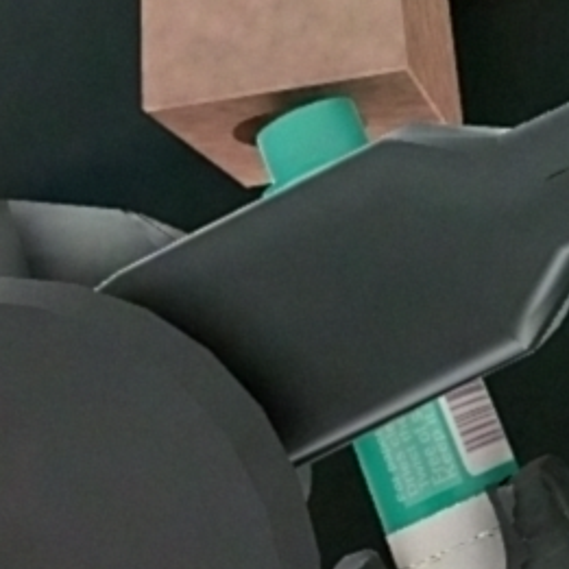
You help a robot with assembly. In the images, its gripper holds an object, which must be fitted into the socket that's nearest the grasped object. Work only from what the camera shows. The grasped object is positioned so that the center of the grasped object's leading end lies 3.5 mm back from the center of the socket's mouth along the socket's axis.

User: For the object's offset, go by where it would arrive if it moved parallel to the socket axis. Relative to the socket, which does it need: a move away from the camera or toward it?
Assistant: away

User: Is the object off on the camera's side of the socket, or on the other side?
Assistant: the camera's side

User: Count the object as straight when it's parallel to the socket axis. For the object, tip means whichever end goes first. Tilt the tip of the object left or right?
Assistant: Right

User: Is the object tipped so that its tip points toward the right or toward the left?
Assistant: Its tip points toward the left.
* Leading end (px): (305, 121)
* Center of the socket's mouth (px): (300, 128)
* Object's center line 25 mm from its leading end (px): (368, 283)
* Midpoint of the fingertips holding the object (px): (484, 564)
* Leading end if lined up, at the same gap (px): (301, 150)
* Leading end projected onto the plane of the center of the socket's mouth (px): (303, 98)
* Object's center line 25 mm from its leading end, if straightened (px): (317, 295)
